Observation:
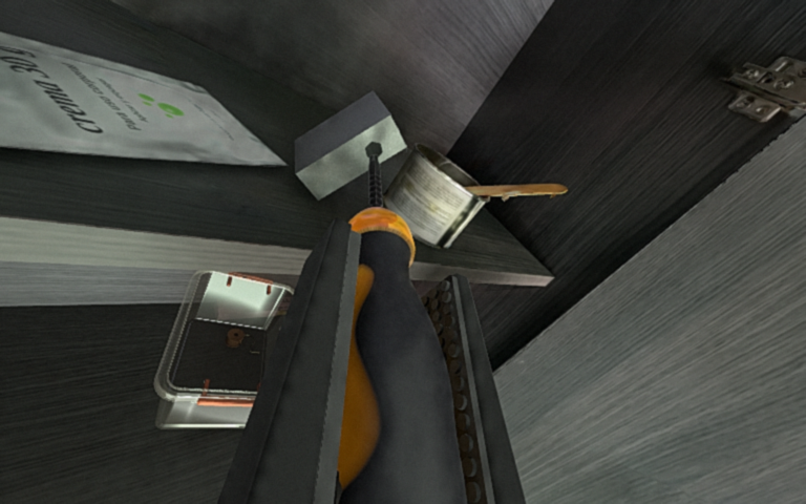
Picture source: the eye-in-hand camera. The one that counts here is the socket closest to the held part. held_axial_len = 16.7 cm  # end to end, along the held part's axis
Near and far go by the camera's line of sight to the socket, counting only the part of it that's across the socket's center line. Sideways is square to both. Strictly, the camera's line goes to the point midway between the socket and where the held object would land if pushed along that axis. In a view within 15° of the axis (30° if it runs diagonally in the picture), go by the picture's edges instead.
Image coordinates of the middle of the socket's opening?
(373, 150)
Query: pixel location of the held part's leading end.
(373, 155)
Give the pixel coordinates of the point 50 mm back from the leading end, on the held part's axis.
(375, 207)
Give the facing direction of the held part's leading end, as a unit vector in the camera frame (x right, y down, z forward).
[-0.08, -0.66, 0.74]
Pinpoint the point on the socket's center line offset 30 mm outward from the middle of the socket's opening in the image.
(386, 175)
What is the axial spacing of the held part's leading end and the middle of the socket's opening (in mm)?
4 mm
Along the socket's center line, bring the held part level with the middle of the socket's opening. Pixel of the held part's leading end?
(372, 151)
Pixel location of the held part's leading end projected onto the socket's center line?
(375, 153)
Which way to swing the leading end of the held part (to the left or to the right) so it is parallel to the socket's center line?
Left
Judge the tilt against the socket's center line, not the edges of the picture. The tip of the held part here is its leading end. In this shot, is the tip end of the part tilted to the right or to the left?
It's tilted to the right.
